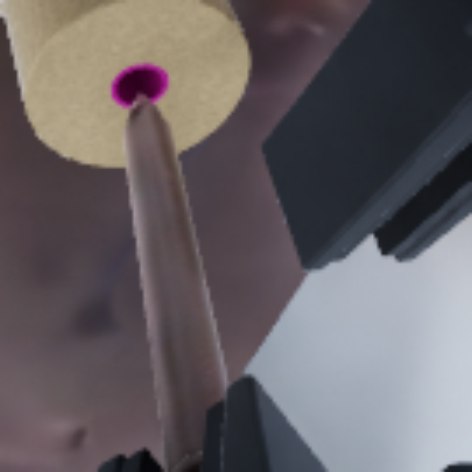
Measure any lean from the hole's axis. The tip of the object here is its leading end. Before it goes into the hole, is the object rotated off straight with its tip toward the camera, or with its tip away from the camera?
It's rotated with its tip away from the camera.
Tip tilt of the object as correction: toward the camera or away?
As correction, the tip should be tilted 20.8° toward the camera.
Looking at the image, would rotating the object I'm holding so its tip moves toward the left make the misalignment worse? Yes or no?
No
